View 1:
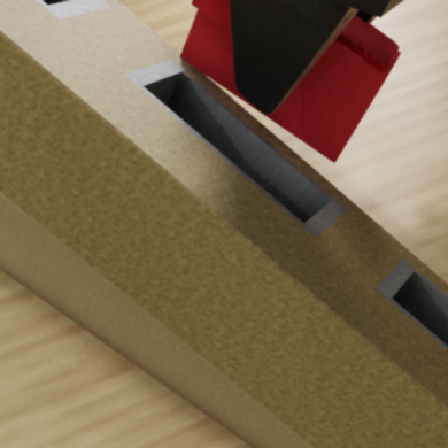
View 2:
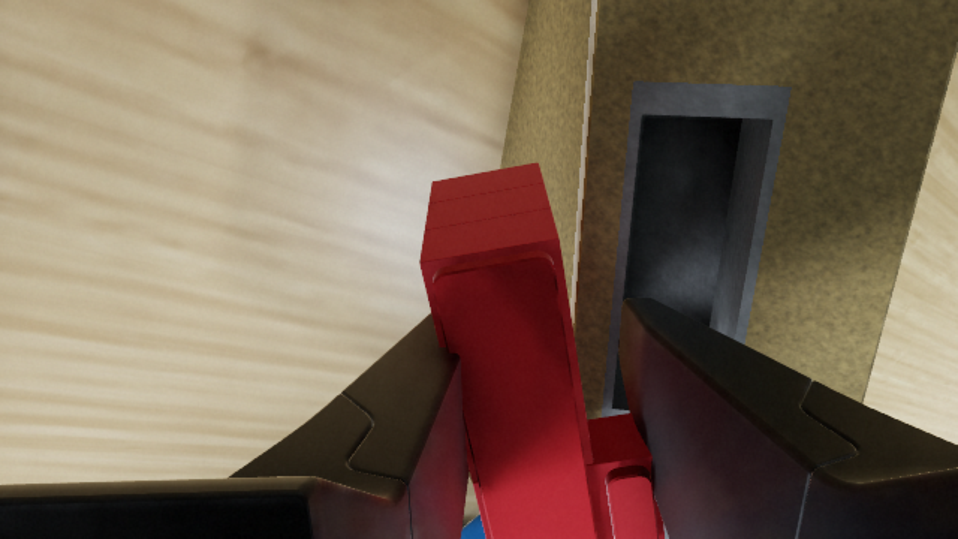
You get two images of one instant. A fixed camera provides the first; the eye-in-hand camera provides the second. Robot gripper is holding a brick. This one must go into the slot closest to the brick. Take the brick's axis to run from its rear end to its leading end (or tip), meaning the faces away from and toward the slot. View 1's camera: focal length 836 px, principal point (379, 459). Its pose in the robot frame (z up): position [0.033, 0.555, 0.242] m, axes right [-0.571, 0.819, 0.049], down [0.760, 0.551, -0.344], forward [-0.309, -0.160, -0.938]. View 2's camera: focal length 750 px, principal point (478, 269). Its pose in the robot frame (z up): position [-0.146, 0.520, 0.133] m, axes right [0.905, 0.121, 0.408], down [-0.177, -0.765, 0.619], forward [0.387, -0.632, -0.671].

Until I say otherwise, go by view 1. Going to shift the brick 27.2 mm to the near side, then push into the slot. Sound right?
No. Swing the brick's rear end 2° right and 7° to the far side, pivoting on its leading end. Turn it 11° clockwise, as seen from its rear end. Then make that move, and push it straight in.
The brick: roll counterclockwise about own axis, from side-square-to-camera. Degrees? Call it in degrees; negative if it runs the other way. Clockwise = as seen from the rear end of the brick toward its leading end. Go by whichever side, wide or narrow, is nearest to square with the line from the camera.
-6
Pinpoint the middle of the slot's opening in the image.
(241, 146)
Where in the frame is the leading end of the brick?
(269, 98)
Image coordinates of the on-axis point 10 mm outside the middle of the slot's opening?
(259, 113)
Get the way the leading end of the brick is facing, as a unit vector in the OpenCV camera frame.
[-0.49, 0.48, 0.73]
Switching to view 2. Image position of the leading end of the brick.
(511, 313)
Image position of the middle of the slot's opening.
(684, 278)
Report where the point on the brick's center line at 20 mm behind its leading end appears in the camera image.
(518, 384)
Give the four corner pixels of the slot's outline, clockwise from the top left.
(641, 114), (773, 119), (721, 417), (611, 409)
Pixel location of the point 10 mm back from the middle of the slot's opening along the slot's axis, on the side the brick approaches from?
(693, 308)
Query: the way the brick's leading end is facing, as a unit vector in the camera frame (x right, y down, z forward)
[-0.01, -0.42, 0.91]
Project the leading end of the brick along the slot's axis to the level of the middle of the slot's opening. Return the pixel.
(512, 308)
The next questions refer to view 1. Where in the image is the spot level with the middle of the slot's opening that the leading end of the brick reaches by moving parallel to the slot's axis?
(266, 103)
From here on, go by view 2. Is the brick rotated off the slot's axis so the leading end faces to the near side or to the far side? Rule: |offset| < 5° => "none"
none
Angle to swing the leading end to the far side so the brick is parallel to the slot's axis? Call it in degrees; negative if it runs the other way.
1
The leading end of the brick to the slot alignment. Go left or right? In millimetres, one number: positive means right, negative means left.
26.9
